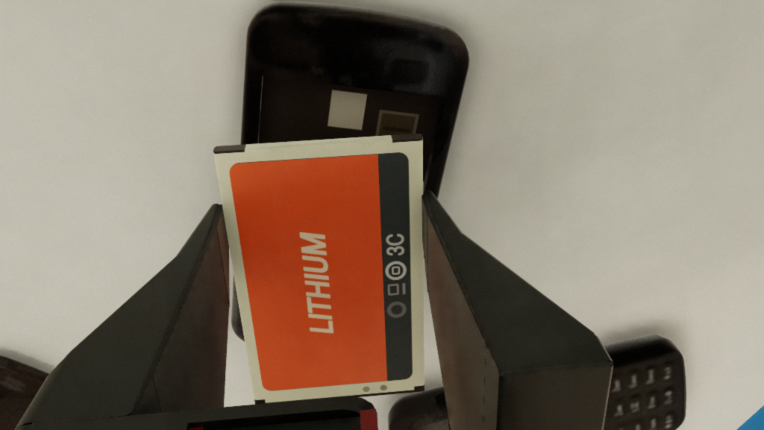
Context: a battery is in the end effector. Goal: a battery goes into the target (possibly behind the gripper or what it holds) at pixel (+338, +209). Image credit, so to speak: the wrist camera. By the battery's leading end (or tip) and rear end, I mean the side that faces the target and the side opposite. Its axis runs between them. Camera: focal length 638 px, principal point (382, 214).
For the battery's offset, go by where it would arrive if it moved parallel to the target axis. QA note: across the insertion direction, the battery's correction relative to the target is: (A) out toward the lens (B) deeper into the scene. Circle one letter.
A
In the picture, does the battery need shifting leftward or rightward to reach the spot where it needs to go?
It needs shifting rightward.
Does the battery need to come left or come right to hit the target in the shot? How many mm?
Right, 2.9 mm
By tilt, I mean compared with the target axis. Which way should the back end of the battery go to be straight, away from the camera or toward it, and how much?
Away from the camera, 4.6 degrees.
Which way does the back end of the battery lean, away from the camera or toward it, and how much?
Toward the camera, 4.6 degrees.
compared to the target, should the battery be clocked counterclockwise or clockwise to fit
clockwise
